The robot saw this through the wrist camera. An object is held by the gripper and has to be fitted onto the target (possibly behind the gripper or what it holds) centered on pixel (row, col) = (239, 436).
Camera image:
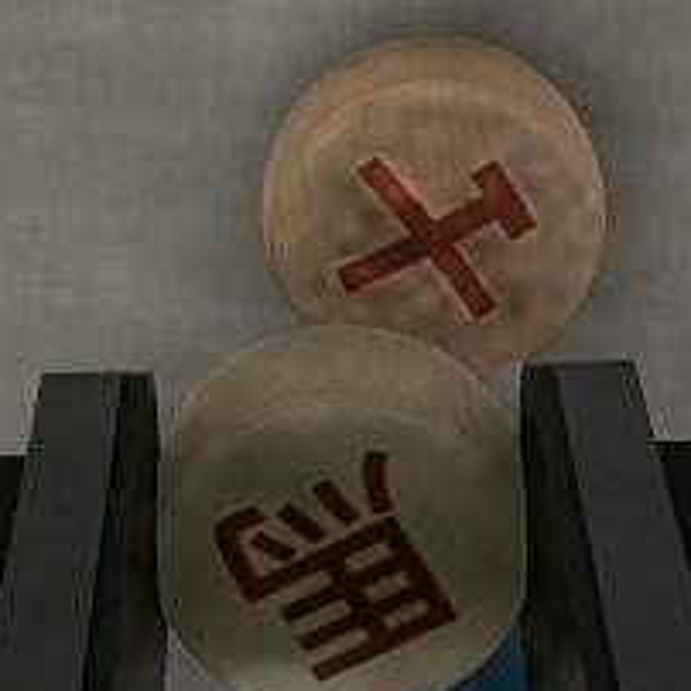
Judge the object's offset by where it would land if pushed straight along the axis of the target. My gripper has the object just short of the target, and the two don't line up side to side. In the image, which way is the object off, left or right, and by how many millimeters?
Left, 7.9 mm

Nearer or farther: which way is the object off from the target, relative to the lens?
Farther

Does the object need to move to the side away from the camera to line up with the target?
No
